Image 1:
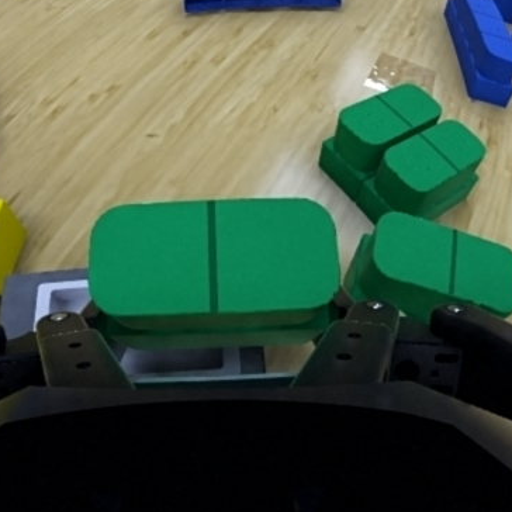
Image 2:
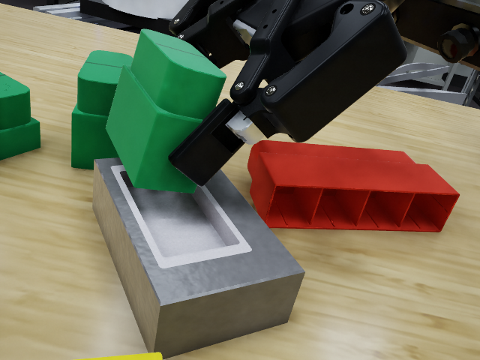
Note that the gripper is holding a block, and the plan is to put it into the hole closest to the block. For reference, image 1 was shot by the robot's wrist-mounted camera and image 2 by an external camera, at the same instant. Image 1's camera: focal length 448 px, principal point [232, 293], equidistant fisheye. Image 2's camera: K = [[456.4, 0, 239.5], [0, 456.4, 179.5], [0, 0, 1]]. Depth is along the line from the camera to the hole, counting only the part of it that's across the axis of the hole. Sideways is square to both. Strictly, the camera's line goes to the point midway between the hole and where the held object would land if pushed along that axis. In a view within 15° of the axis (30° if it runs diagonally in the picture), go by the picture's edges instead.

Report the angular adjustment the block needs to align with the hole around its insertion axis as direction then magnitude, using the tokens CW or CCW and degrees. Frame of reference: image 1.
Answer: CCW 2
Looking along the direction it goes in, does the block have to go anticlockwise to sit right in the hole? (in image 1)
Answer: Yes
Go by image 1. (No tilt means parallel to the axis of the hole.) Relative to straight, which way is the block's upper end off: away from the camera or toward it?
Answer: Its upper end is off toward the camera.
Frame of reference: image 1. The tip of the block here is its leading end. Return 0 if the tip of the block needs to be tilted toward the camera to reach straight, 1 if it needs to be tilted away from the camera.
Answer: 0
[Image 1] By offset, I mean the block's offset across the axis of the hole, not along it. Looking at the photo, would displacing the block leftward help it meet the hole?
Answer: Yes
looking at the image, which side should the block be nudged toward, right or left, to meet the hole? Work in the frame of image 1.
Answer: left
